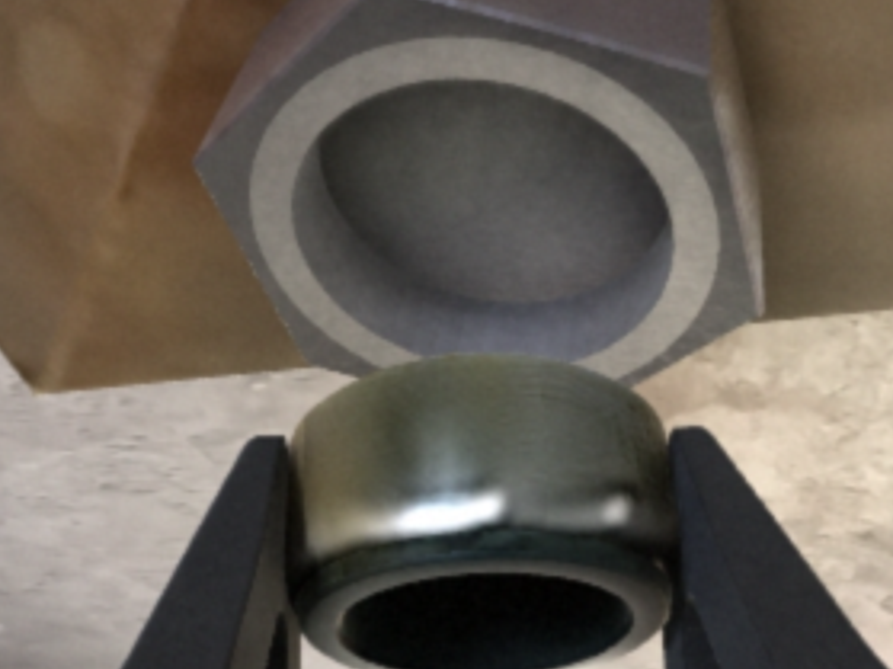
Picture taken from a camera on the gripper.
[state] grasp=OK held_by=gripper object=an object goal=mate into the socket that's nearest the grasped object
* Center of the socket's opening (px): (479, 240)
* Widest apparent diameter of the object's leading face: 376 px
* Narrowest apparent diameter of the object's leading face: 186 px
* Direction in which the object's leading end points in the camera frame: [-0.03, -0.83, 0.56]
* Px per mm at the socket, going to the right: 10.3
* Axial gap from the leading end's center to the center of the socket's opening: 17.8 mm
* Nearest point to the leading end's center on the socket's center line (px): (448, 374)
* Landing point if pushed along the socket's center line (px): (503, 317)
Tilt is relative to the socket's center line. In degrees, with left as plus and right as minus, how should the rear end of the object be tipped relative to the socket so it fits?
+12°
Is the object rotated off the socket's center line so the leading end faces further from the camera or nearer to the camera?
Nearer
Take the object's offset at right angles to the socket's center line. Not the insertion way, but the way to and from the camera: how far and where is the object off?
10.0 mm too far from the camera
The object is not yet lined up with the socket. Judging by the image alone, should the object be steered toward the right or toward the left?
Toward the left
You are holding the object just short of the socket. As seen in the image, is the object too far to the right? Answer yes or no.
Yes
